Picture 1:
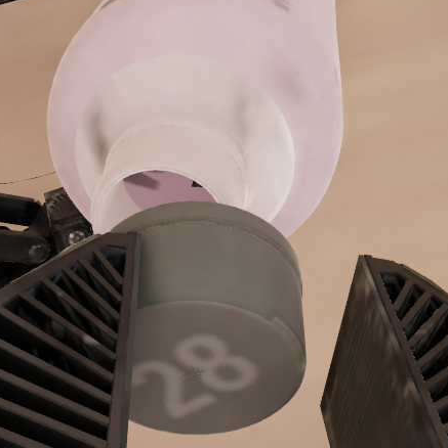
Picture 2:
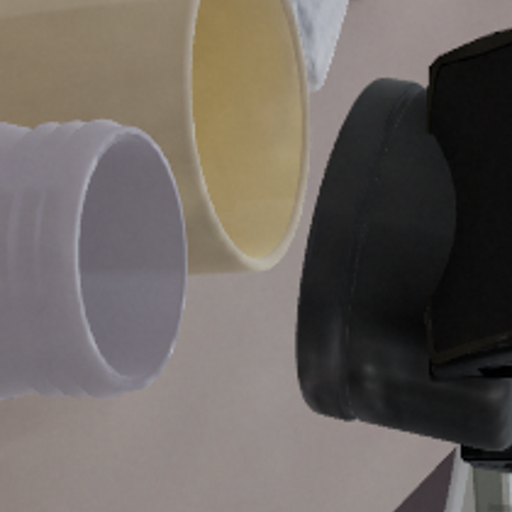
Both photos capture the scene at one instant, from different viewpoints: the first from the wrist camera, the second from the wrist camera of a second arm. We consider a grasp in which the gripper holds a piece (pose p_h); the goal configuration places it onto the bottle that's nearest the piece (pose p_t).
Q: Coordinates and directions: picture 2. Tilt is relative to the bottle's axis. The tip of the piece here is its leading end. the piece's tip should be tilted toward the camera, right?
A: no
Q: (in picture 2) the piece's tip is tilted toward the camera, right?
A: yes
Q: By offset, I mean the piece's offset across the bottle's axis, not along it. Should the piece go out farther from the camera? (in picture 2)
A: No
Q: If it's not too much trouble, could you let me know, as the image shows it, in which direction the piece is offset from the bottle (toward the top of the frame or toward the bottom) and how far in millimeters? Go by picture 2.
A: Toward the top of the frame, 0.9 mm
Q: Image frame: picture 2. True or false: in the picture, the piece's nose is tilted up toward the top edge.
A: True
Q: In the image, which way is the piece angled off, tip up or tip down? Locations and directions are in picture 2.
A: Tip up
